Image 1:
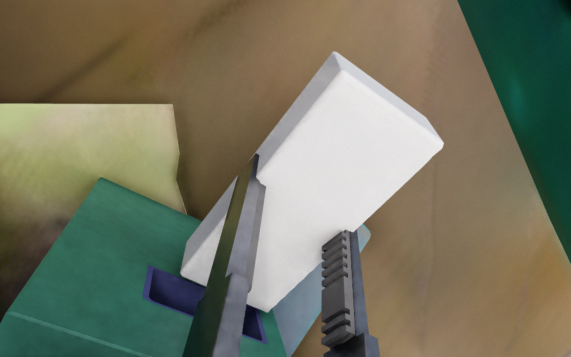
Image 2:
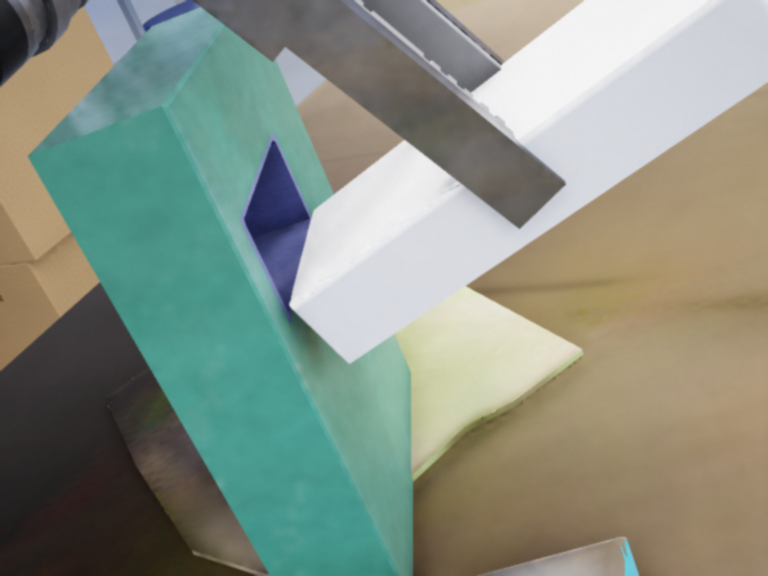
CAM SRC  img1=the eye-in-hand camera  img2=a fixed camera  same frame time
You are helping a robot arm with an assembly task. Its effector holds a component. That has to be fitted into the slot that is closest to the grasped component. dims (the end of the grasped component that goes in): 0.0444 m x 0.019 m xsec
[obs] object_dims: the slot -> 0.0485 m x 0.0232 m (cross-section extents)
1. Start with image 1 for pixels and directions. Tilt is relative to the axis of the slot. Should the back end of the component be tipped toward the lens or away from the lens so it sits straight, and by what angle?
Away from the lens, 18.0°

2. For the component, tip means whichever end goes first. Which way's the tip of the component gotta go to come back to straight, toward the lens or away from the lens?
Toward

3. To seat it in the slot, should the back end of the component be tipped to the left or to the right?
left

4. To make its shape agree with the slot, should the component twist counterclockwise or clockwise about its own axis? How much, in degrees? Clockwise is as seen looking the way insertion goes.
1.5 degrees clockwise

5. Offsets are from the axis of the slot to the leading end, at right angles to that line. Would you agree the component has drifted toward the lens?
No

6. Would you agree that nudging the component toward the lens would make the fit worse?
No

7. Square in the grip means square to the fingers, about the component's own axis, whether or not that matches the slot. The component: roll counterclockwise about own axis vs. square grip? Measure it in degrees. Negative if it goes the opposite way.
0.5
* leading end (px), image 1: (226, 279)
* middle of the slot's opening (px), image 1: (207, 304)
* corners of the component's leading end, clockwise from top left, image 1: (184, 244), (266, 281), (267, 314), (177, 277)
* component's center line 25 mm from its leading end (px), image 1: (257, 244)
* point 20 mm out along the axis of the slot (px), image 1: (231, 263)
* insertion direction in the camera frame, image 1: [-0.50, 0.85, 0.15]
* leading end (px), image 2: (327, 282)
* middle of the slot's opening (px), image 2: (280, 219)
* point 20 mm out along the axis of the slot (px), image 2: (362, 191)
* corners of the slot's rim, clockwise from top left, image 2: (273, 137), (310, 218), (289, 314), (243, 220)
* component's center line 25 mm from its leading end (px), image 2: (412, 220)
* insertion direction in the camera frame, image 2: [-0.94, 0.30, 0.19]
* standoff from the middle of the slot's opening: 5.7 mm
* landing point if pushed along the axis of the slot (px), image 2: (304, 290)
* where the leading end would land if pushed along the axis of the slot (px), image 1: (219, 289)
